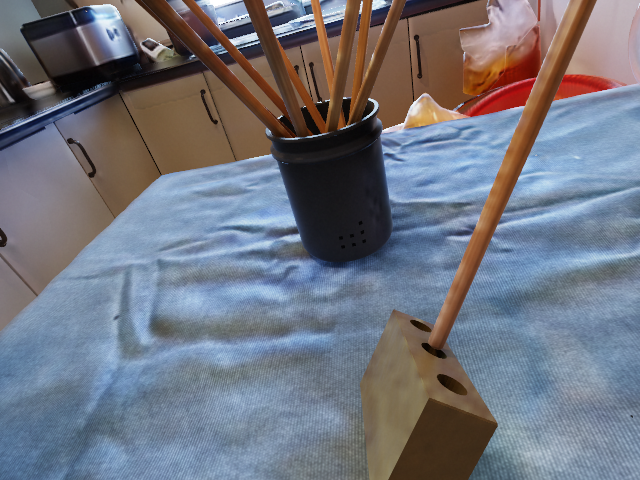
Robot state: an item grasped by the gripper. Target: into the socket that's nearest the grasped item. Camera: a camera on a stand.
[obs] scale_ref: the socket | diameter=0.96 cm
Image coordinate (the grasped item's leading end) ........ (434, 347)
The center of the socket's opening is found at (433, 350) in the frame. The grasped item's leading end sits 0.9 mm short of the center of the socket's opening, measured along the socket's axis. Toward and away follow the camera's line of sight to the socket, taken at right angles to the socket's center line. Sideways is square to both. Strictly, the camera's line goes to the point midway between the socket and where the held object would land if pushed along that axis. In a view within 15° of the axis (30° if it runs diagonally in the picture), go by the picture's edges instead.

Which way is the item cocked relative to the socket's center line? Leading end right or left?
Right
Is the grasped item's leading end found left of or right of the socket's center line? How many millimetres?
0.4 mm left
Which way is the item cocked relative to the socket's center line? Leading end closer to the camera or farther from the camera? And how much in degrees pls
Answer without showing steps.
2 degrees closer
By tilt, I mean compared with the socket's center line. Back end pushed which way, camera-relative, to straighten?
Toward the camera.
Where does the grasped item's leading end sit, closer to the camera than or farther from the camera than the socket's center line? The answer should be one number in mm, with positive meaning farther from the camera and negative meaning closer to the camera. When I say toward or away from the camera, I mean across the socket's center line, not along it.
1.0
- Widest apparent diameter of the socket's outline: 29 px
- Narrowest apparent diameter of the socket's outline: 9 px
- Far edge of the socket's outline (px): (435, 346)
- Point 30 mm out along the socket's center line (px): (470, 276)
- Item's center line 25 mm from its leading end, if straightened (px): (464, 286)
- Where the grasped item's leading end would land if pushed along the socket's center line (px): (433, 349)
